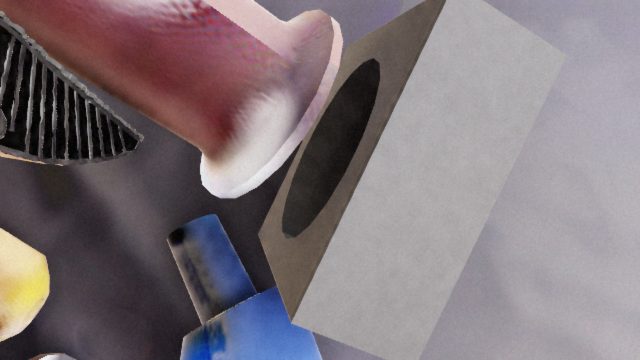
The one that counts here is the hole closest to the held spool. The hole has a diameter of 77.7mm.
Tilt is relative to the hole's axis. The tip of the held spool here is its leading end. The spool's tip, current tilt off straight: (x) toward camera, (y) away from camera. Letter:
y
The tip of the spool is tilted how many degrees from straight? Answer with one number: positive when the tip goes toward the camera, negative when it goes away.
-17°
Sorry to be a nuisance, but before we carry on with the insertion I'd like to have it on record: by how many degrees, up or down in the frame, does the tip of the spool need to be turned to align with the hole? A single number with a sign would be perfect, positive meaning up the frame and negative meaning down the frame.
+7°
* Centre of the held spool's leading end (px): (268, 104)
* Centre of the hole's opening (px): (326, 147)
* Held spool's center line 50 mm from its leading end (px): (144, 21)
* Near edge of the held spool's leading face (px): (310, 129)
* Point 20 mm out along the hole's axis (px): (281, 125)
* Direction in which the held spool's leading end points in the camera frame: [0.72, 0.44, 0.53]
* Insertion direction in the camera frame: [0.87, 0.42, 0.25]
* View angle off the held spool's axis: 68°
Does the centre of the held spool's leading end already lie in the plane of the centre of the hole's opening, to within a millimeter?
No
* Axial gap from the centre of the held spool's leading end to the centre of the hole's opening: 28.4 mm
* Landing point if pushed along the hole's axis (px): (334, 138)
